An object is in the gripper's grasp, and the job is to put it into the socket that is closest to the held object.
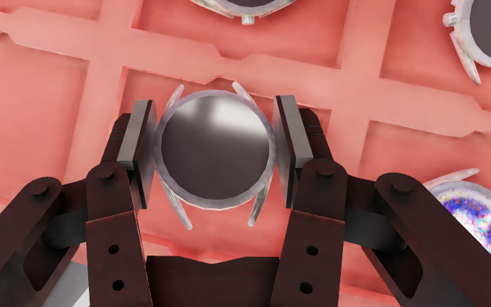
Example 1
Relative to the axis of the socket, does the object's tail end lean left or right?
Right
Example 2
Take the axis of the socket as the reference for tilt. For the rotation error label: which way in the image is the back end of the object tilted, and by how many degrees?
Right, 5°
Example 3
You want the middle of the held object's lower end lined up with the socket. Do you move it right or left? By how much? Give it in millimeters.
Left, 3.5 mm
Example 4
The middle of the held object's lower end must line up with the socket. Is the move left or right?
Left
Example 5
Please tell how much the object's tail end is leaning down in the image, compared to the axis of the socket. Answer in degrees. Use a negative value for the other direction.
-20
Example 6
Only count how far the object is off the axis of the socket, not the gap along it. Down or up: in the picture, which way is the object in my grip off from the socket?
up
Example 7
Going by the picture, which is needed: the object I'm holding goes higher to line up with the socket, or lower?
lower
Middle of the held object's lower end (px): (213, 152)
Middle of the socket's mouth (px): (206, 169)
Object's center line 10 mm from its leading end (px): (215, 145)
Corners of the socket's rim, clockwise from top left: (124, 54), (335, 98), (292, 289), (85, 235)
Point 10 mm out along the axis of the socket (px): (205, 172)
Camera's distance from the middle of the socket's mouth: 17.2 cm
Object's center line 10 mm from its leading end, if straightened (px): (212, 154)
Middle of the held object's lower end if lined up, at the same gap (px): (204, 173)
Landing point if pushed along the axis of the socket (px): (214, 150)
